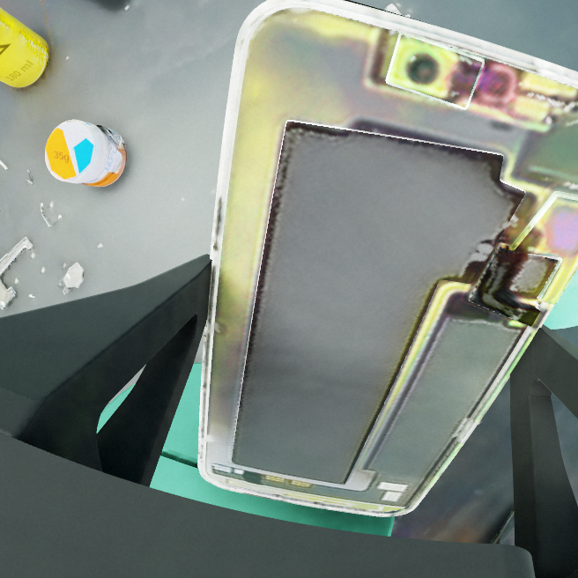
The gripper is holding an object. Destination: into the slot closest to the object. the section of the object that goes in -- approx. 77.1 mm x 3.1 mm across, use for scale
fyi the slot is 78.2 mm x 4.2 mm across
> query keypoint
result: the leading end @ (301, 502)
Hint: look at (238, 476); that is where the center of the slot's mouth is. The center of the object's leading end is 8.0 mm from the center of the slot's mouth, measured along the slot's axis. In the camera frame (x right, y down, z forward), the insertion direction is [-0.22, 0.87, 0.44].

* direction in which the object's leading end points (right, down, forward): [-0.23, 0.84, 0.49]

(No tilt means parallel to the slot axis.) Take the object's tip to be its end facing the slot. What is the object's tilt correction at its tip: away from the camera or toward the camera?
The tip needs 3° toward the camera.

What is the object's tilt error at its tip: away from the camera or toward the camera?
The tip is off by 3° away from the camera.

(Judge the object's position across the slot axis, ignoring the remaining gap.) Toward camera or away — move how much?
9 mm away from the camera.

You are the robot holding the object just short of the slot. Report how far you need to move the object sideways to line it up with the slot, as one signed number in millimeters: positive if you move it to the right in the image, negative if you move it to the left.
-25 mm
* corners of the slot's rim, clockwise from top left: (144, 440), (339, 498), (337, 507), (140, 448)

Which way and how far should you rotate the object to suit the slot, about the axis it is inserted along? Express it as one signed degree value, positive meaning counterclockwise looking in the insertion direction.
-5°

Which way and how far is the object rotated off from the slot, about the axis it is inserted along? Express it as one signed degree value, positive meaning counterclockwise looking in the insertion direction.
+5°

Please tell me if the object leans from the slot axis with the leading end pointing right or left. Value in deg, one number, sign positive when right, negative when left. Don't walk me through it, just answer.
-1

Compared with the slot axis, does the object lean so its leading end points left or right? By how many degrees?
left, 1 degree
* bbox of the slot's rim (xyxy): [140, 440, 339, 507]
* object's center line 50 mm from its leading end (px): (331, 434)
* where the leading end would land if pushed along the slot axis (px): (298, 512)
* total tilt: 4 degrees
